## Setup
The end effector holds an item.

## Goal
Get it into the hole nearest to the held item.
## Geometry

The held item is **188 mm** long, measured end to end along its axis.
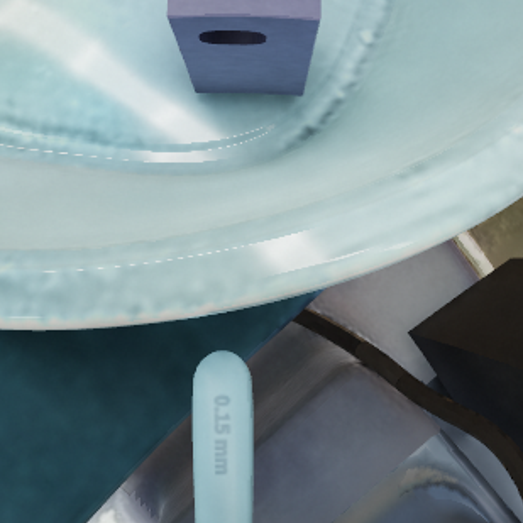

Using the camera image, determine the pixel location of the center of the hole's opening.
(232, 37)
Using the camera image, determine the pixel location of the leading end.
(222, 350)
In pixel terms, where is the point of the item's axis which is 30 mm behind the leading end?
(221, 467)
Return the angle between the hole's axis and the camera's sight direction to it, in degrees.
64°
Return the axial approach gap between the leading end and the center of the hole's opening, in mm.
86.5 mm
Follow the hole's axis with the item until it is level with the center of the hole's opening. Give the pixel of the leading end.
(234, 34)
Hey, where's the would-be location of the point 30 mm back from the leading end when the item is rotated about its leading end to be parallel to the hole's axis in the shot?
(219, 462)
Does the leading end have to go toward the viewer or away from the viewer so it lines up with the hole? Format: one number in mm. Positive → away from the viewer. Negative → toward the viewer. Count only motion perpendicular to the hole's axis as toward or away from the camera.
+2.0
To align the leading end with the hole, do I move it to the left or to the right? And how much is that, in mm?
Left, 0.3 mm
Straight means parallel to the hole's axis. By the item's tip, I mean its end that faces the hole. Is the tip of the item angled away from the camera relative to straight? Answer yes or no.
yes
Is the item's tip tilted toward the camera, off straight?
No.
